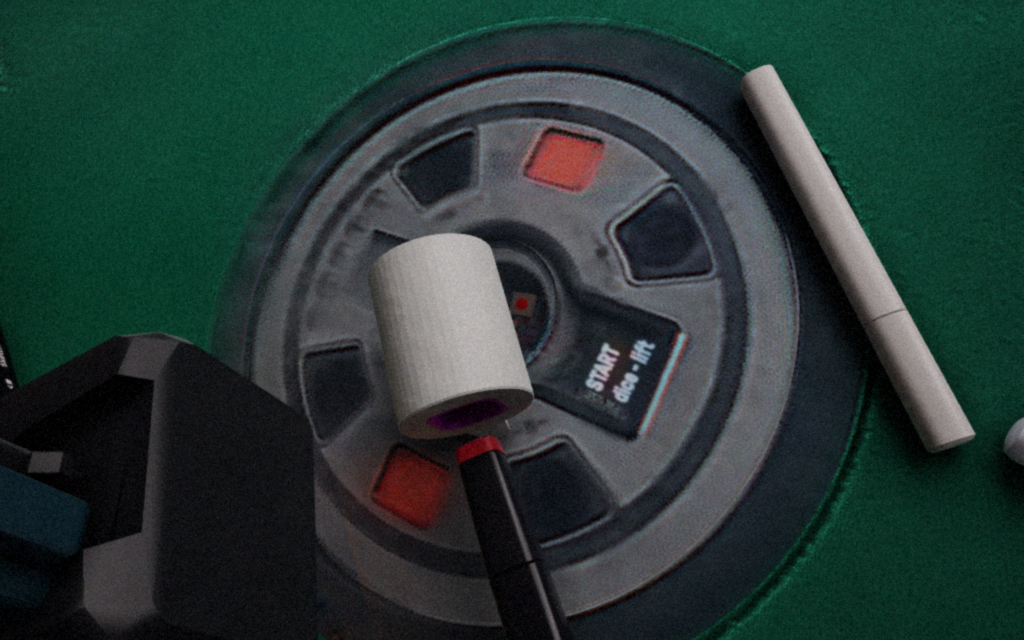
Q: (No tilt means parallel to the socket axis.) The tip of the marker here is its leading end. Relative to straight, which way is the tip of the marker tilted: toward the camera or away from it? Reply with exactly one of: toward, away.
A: away

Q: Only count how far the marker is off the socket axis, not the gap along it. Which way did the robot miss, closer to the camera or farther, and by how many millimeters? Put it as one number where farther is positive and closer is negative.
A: +8.5 mm

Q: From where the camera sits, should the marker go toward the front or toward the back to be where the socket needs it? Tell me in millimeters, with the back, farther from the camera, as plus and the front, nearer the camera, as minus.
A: -8.5 mm

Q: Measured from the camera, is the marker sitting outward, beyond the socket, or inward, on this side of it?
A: Outward

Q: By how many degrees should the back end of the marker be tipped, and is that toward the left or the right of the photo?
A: 3.8°, toward the left.

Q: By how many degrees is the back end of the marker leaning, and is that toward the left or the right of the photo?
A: 3.8°, toward the right.
